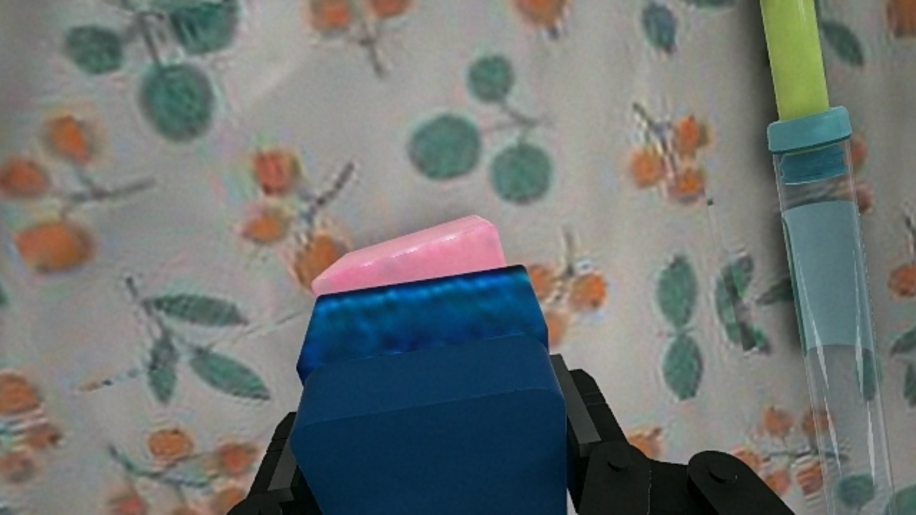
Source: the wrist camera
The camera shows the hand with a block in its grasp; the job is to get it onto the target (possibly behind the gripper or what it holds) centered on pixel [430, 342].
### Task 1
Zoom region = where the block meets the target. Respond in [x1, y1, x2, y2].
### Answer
[240, 125, 630, 515]
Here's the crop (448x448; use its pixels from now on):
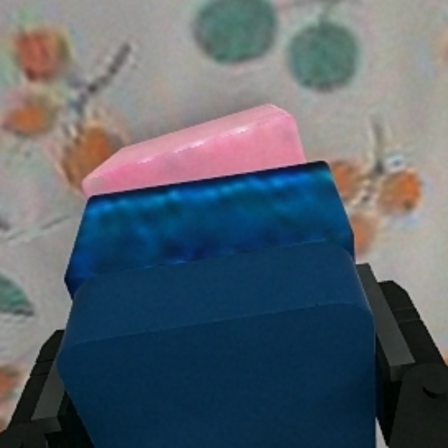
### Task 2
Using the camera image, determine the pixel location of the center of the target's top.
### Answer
(218, 249)
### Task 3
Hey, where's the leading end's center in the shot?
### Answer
(225, 263)
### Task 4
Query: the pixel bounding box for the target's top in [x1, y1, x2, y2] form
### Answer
[75, 114, 350, 377]
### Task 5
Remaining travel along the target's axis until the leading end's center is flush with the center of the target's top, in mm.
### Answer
15.1 mm
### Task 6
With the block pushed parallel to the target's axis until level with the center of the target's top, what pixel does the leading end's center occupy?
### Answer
(225, 247)
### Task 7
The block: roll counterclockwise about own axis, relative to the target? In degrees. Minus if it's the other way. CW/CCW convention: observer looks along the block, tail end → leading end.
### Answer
-8
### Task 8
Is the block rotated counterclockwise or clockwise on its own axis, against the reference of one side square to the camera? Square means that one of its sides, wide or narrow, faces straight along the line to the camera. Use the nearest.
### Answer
Counterclockwise
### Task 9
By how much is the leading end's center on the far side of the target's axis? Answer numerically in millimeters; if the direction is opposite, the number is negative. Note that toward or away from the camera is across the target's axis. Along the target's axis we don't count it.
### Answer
-0.9
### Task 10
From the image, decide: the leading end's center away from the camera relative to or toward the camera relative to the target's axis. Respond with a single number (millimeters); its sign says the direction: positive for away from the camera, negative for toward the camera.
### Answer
-0.9
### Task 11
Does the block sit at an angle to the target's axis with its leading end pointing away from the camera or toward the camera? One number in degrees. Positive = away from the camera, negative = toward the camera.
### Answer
-21
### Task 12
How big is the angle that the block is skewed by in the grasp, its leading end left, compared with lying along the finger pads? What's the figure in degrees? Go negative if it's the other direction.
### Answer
0
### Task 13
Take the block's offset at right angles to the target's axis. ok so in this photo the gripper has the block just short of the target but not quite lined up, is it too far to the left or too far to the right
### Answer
too far to the right
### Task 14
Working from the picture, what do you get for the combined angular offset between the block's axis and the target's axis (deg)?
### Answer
21°
